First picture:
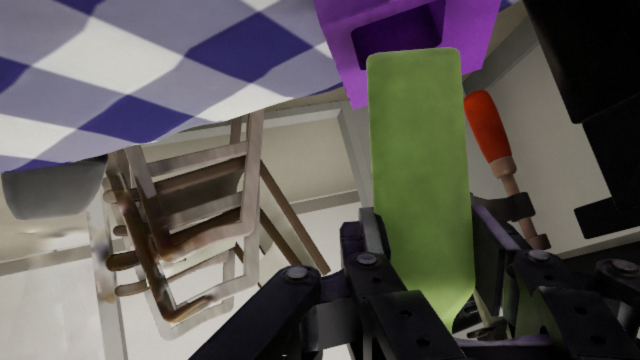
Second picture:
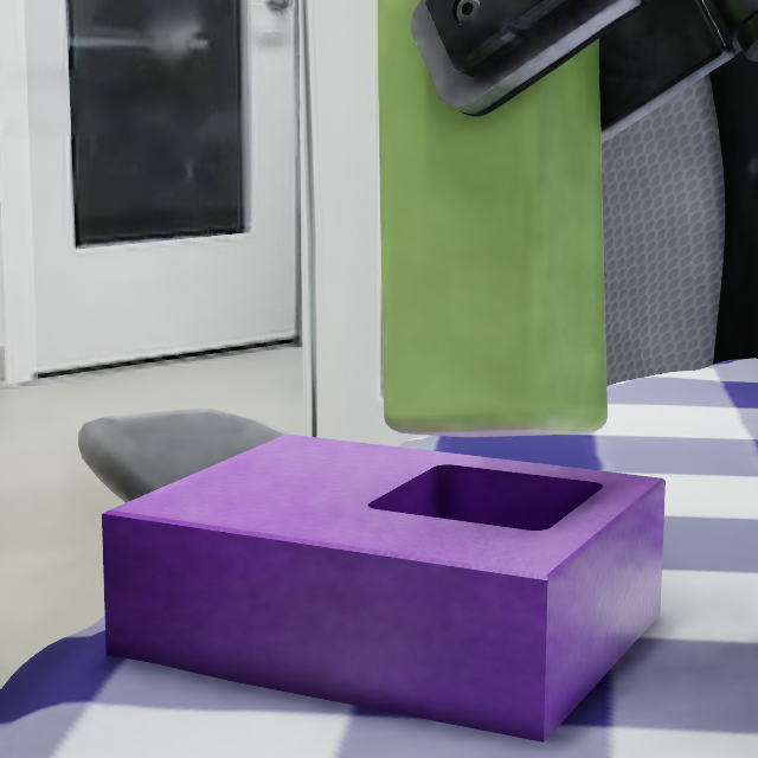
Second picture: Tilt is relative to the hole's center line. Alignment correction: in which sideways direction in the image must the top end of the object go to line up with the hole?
Right
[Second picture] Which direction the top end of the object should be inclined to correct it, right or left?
It should be inclined to the right.
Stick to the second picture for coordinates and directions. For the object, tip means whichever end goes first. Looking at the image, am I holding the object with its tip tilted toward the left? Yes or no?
No
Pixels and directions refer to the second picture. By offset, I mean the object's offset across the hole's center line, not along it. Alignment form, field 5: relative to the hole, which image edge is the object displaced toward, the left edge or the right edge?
Right edge
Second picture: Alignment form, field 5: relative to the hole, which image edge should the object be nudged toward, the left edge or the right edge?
Left edge
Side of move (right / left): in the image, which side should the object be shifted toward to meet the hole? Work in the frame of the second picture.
Left
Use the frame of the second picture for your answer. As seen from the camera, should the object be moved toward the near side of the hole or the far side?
far
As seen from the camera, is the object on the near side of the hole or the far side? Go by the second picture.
near
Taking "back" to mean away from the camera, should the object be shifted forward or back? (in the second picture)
back
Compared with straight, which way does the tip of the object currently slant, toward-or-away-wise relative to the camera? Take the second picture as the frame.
Toward the camera
